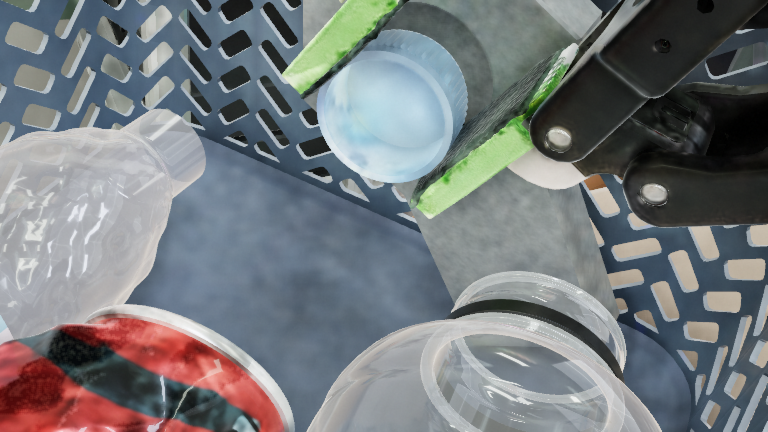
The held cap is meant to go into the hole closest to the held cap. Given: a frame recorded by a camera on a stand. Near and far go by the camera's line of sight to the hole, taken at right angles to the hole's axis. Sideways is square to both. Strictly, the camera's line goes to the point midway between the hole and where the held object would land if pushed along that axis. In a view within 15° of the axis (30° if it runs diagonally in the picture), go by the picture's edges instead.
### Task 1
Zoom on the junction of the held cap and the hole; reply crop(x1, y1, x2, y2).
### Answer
crop(310, 0, 540, 230)
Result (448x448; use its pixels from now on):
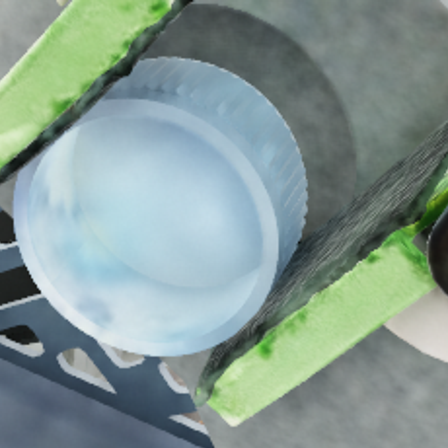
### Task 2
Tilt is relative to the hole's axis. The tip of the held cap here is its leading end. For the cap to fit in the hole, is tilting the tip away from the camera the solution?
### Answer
No
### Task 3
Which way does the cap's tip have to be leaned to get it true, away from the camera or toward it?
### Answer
Toward
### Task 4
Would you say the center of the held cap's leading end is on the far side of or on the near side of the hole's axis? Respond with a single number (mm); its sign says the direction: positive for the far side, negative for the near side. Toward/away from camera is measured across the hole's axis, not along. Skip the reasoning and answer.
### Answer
0
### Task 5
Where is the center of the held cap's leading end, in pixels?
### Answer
(185, 176)
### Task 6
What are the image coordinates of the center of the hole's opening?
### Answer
(222, 142)
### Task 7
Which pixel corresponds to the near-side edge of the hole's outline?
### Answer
(312, 57)
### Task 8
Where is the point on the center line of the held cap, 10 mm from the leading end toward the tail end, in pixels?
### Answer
(160, 210)
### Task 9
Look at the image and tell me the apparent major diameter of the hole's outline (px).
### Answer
291
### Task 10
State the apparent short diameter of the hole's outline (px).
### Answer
231
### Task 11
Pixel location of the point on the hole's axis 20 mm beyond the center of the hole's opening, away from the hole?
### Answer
(142, 218)
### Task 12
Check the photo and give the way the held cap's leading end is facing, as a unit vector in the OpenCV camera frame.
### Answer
[0.31, -0.49, 0.82]
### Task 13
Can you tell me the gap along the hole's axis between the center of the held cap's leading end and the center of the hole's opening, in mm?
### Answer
10
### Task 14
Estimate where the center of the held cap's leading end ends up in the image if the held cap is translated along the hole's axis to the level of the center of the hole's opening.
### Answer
(223, 141)
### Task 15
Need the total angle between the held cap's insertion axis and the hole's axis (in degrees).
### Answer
13
